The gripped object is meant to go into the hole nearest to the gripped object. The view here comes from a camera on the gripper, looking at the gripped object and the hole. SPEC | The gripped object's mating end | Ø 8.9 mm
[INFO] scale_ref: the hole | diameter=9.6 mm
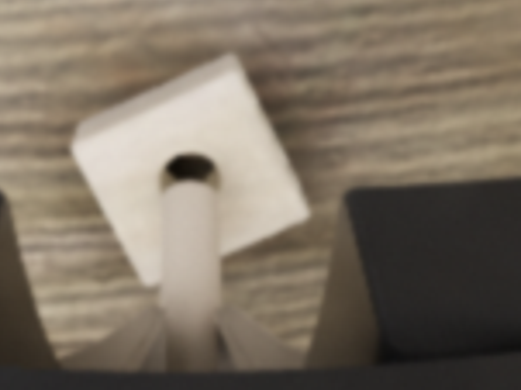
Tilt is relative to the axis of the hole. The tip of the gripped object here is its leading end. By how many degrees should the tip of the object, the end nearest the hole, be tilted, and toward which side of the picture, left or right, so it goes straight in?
2° to the left
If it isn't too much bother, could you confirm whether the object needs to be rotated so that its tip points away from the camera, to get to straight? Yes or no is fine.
Yes
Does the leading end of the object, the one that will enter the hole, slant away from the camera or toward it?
toward
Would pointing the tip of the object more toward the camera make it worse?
Yes
